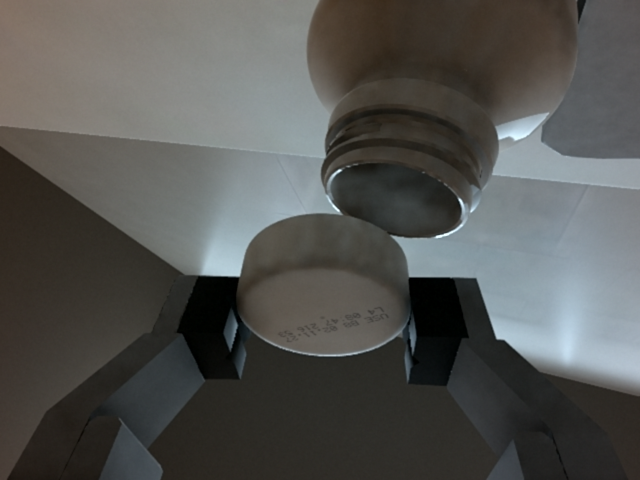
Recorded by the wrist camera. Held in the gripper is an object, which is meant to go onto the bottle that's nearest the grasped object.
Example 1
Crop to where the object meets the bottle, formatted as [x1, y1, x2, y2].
[230, 50, 580, 400]
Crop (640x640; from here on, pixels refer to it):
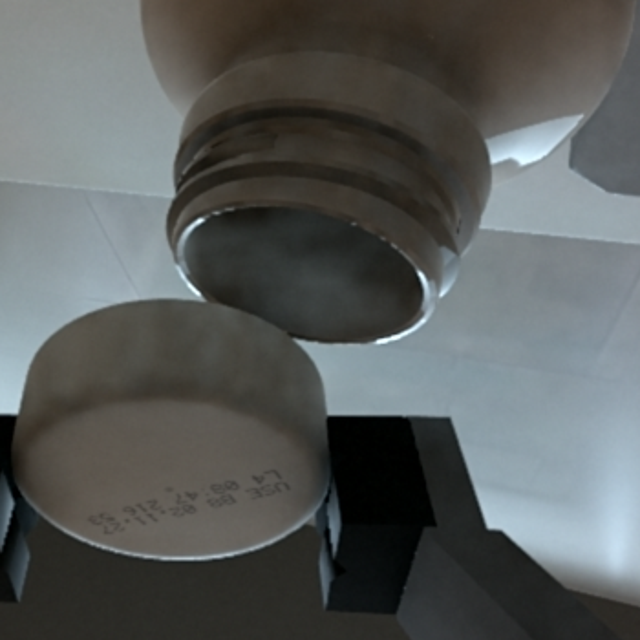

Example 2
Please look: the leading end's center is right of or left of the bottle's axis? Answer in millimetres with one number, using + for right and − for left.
-10.7

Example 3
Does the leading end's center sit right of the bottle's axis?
no

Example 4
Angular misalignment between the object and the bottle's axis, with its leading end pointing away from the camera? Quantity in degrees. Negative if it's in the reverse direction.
21

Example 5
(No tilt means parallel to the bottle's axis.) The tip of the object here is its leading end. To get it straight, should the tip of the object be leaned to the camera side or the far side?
Lean it 21° to the camera side.

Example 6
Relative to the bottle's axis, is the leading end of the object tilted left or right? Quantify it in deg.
left, 12°

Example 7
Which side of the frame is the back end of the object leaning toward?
Right

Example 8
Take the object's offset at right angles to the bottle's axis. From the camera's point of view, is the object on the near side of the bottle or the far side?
The far side.

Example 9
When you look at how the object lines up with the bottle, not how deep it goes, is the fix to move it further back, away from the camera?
No

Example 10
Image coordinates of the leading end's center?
(174, 403)

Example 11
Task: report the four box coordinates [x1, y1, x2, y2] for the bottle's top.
[169, 199, 439, 347]

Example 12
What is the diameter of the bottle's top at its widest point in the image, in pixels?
275 px

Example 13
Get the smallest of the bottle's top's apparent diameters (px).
137 px

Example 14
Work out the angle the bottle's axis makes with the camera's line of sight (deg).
60°

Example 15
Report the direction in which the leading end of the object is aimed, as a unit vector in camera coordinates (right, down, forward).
[0.06, -0.73, 0.68]

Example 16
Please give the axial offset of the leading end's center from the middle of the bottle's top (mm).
16.1 mm

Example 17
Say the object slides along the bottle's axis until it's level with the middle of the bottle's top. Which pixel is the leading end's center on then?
(207, 298)

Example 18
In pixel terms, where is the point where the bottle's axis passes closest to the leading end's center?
(265, 401)

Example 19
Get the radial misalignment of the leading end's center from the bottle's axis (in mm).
15.2 mm
